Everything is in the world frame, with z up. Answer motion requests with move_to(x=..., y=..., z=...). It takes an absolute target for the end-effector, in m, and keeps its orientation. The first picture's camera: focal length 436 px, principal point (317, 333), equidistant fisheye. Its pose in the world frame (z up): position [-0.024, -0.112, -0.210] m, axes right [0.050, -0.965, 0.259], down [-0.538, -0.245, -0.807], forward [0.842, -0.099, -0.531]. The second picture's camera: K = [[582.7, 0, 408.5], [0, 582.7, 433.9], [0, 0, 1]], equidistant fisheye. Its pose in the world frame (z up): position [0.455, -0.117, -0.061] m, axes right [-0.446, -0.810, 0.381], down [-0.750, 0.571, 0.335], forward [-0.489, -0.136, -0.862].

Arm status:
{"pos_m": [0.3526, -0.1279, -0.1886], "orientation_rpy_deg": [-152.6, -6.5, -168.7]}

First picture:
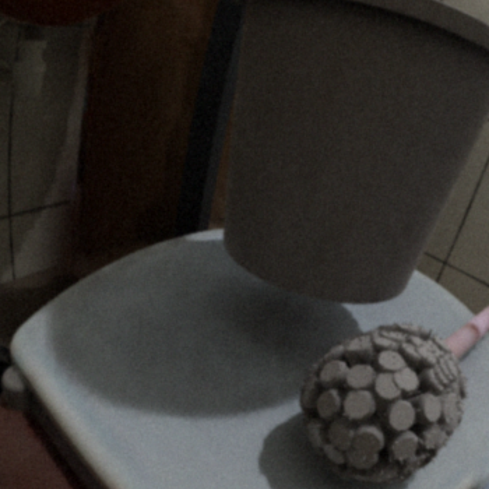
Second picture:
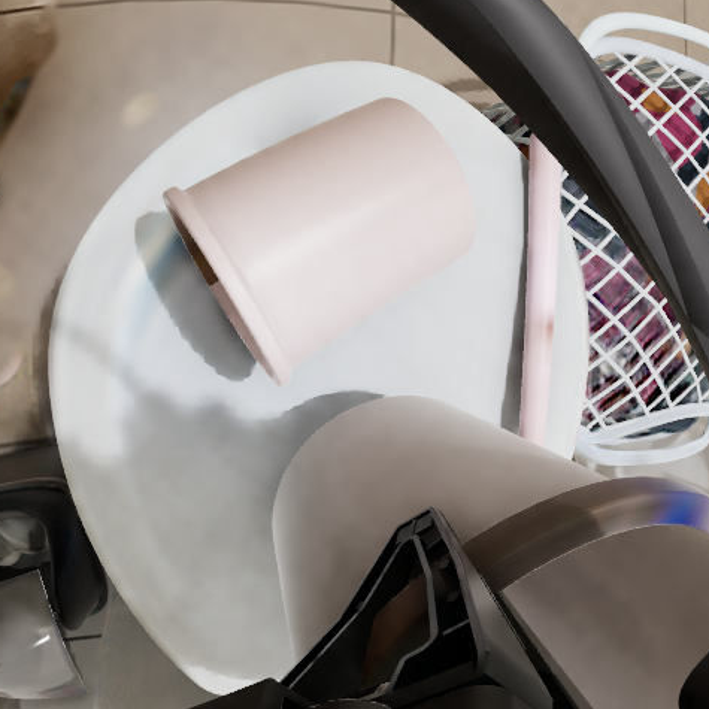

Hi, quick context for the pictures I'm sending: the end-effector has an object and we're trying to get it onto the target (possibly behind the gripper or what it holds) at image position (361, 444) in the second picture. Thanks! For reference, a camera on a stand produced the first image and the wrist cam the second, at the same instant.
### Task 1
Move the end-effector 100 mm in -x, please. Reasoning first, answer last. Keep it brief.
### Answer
Now at [0.3526, -0.1279, -0.1886]
Move by [-0.1000, 0.0000, 0.0000]
x: 0.3526 - 0.1000 = 0.2526
y: -0.1279 + 0.0000 = -0.1279
z: -0.1886 + 0.0000 = -0.1886
Final answer: move_to(x=0.2526, y=-0.1279, z=-0.1886)
